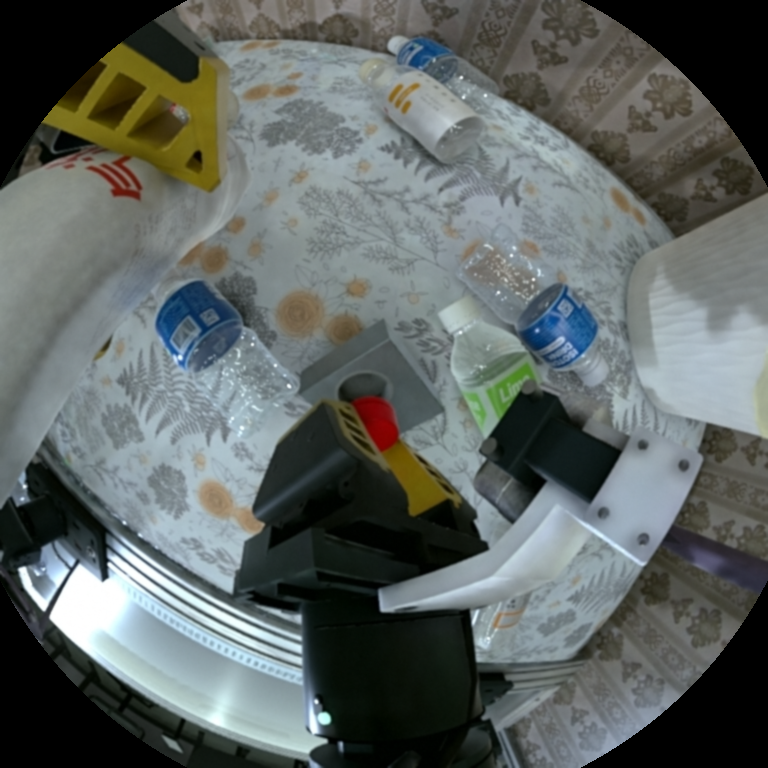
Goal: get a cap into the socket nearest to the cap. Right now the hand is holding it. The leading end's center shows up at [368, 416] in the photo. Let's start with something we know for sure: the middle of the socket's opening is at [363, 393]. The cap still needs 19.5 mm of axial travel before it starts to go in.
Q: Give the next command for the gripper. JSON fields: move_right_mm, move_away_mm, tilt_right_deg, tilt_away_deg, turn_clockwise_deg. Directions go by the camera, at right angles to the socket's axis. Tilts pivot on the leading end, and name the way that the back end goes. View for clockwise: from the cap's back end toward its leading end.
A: {"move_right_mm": -0.7, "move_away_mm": 0.5, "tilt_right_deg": 0, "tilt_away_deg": 4, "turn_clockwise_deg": 0}

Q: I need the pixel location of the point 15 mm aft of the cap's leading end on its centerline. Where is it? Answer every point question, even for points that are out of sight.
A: [371, 436]

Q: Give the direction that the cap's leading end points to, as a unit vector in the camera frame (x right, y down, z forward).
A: [-0.14, -0.62, 0.77]

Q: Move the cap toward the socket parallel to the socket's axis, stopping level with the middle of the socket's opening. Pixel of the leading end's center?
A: [365, 392]

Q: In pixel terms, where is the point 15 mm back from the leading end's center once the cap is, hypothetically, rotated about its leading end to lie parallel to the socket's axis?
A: [371, 437]

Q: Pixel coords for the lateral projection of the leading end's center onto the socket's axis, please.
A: [367, 417]

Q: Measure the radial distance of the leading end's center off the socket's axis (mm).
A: 0.9 mm
